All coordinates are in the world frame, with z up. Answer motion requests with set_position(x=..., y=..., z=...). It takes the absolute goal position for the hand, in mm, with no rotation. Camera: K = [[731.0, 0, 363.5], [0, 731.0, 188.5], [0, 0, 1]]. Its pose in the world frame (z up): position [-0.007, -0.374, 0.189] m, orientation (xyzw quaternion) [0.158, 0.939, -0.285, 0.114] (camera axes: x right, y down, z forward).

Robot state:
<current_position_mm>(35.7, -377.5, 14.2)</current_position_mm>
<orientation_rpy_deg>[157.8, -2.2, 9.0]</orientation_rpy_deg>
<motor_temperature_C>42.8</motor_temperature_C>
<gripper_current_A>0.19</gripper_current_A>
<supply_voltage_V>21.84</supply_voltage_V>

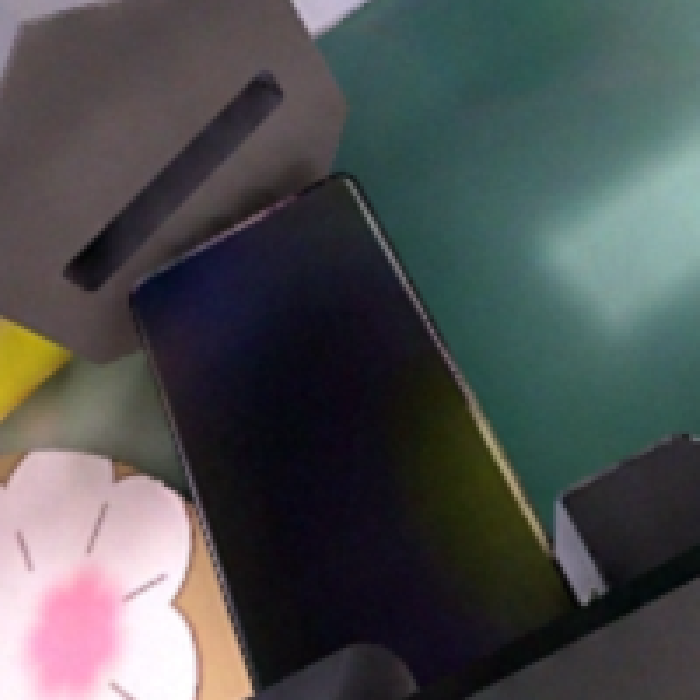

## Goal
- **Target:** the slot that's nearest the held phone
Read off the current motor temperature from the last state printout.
42.8 C
